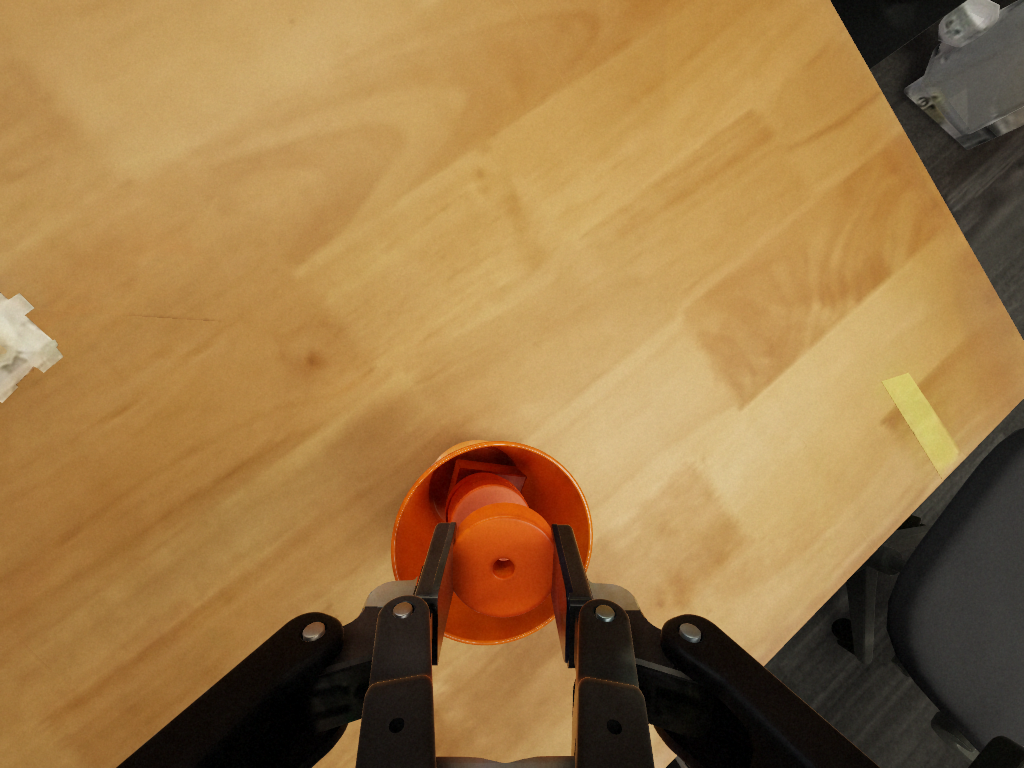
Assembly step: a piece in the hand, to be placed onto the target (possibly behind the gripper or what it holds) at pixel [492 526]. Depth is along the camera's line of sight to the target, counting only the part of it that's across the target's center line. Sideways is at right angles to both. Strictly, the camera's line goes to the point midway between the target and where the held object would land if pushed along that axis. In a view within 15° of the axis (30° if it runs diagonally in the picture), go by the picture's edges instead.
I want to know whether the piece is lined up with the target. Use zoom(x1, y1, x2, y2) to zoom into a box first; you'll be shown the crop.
zoom(360, 400, 570, 610)
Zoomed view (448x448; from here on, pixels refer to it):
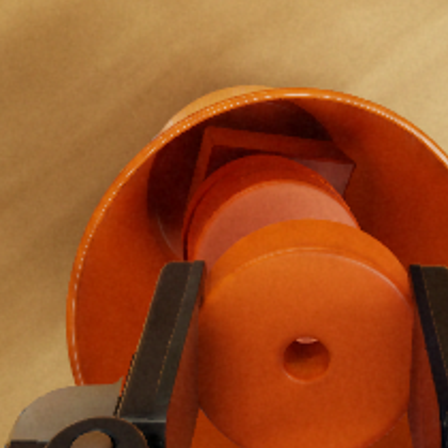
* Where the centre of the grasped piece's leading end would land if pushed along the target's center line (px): [278, 252]
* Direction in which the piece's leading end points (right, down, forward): [-0.02, -0.18, 0.98]
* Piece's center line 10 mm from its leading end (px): [307, 359]
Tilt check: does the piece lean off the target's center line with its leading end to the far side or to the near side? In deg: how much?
Near side, 6 degrees
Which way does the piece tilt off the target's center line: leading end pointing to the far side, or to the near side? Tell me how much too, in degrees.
Near side, 6 degrees
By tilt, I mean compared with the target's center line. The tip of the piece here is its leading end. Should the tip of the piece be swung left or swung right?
It should be swung left.
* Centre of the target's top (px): [281, 270]
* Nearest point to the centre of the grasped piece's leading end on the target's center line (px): [310, 343]
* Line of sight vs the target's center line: 21 degrees
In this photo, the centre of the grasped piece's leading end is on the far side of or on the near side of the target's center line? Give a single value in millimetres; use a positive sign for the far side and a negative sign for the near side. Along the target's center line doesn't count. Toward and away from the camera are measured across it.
-3.6
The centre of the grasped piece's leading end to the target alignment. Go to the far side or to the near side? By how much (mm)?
Far side, 3.6 mm
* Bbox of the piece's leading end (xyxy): [194, 216, 418, 421]
